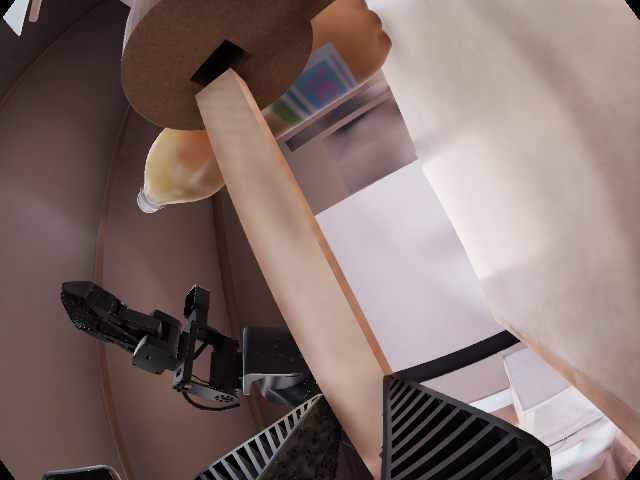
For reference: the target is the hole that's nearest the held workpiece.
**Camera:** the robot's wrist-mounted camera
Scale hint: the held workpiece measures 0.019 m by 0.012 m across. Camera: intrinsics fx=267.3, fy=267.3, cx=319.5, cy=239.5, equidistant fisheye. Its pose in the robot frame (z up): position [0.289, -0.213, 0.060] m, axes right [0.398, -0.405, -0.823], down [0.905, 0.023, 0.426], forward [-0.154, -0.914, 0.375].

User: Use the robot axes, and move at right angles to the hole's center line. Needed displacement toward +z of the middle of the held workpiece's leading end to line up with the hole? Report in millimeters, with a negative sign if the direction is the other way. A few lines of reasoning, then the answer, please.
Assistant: Move to the right ≈ 3.0 mm, along [0.00, -0.50, -0.87]
Move further from the camera ≈ -10.0 mm, along [0.00, -0.87, 0.50]
z: 3.0 × -0.87 + -10.0 × 0.5 = -7.6 mm
So: -7.6

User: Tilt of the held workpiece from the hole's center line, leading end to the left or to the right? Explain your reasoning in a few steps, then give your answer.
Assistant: Leading end at (220, 88)
50 mm back along its center line: (260, 180)
If it were straight, that would be at (254, 185)
The difference has a component of 6.9 px to the right
At about 2.98 px/mm, that's 6.9 / 2.98 = 2.3 mm
Its back end leans asin(2.3 / 50) = 3° that way, so its leading end points to the left
So: Left

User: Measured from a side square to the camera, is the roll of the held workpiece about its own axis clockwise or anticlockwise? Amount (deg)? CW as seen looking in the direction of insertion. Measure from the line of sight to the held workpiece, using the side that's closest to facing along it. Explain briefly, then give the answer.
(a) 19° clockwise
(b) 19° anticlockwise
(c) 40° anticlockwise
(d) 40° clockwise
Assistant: Across its leading end, its midline runs from (203, 102) to (238, 75)
Square to the camera, that would run from (200, 98) to (241, 79)
So it's rolled about 19° anticlockwise
So: b

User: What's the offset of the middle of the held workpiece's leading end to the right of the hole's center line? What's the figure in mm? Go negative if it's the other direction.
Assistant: -3.0

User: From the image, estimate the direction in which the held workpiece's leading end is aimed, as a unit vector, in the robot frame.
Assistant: [-1.00, -0.01, 0.06]

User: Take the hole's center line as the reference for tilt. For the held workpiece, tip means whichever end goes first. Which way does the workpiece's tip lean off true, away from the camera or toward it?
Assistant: Away

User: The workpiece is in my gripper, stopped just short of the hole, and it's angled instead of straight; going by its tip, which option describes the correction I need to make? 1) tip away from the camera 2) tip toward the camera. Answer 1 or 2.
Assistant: 2

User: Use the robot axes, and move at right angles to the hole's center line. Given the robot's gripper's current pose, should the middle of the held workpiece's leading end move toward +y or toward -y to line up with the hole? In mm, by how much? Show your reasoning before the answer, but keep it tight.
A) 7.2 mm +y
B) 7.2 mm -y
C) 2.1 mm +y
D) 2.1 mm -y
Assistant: Move to the right ≈ 3.0 mm, along [0.00, -0.50, -0.87]
Move further from the camera ≈ -10.0 mm, along [0.00, -0.87, 0.50]
y: 3.0 × -0.5 + -10.0 × -0.87 = 7.2 mm
So: A

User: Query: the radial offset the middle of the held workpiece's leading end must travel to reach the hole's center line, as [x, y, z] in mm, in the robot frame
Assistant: [0.0, 7.2, -7.6]

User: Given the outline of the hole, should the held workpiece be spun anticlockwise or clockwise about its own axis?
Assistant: Anticlockwise

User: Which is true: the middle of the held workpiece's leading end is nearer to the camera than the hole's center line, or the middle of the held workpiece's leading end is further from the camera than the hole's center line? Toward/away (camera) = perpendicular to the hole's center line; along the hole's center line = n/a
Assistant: Further

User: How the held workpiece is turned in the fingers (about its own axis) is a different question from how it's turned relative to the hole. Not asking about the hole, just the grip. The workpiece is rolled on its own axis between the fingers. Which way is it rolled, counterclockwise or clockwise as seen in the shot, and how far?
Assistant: Clockwise, 8°

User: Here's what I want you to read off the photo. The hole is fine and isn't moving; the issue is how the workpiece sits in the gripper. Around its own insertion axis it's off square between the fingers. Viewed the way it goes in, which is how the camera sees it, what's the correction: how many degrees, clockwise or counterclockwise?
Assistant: 8 degrees counterclockwise

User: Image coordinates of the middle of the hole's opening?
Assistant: (220, 67)

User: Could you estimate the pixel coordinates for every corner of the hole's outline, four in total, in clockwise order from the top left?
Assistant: (225, 39), (253, 55), (217, 91), (188, 80)

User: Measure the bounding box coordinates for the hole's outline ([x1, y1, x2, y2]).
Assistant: [188, 39, 253, 91]

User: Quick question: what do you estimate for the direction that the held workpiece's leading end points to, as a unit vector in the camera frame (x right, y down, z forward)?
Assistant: [-0.44, -0.88, 0.18]

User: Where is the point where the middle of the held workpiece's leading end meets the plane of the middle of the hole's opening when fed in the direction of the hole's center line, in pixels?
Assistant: (219, 85)
